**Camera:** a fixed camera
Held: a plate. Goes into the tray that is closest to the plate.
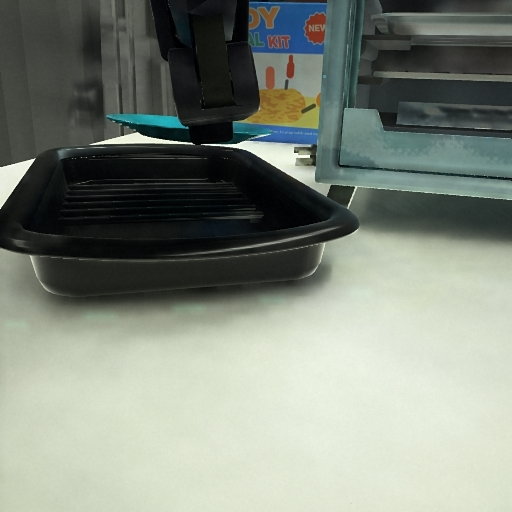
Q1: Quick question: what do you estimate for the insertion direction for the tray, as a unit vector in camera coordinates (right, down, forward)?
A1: [-0.03, 0.94, 0.34]

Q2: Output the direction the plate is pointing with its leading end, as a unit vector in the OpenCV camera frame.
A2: [-0.10, 0.95, 0.30]

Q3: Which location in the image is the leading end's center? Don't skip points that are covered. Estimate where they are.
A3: [190, 137]

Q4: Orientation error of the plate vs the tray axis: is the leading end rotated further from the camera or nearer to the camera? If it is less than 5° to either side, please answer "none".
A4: none

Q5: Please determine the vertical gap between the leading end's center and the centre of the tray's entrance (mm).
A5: 18.5 mm

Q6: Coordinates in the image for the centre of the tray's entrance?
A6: [165, 175]

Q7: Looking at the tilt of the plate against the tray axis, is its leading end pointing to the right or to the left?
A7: Left

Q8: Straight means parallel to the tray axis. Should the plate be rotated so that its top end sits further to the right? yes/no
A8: no

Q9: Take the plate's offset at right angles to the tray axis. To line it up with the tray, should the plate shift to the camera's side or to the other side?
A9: the camera's side

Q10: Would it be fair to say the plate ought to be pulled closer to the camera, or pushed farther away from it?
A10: pulled

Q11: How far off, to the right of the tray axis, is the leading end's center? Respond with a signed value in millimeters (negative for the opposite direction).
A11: +14.9

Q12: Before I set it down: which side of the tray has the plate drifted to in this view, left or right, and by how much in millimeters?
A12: Right, 14.9 millimeters

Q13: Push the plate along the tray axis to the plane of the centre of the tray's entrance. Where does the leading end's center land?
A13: [191, 168]

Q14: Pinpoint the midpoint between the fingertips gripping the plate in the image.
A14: [211, 133]
